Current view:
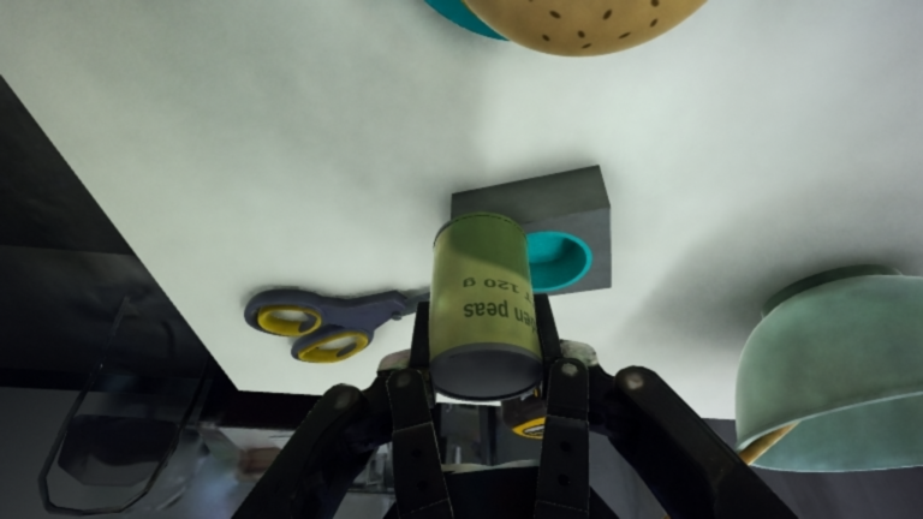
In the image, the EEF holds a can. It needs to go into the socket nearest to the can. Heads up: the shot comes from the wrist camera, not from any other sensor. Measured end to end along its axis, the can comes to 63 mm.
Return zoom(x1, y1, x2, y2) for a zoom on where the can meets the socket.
zoom(350, 70, 720, 440)
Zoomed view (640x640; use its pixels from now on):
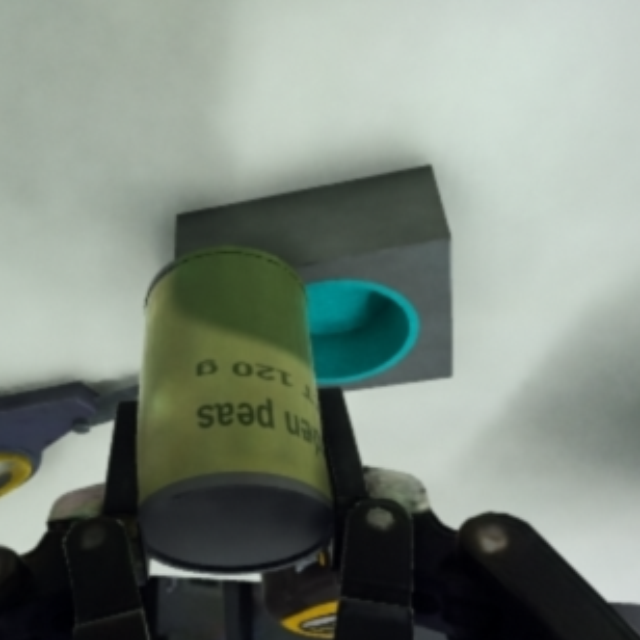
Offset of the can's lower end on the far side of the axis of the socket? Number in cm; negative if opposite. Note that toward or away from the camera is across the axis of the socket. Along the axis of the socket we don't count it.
-2.6
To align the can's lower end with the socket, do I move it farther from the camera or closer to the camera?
Farther
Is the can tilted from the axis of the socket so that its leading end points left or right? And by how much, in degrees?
2 degrees left
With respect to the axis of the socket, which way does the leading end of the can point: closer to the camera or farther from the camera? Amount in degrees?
2 degrees farther
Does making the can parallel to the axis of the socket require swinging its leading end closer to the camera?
Yes
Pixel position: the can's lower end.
(226, 306)
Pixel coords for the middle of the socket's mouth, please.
(333, 336)
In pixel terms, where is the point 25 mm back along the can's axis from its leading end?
(230, 385)
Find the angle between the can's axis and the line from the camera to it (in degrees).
48
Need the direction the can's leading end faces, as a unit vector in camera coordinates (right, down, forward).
[-0.01, -0.77, 0.64]
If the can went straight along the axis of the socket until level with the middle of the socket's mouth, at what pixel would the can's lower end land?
(225, 285)
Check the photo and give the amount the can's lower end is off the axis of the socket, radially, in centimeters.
3.9
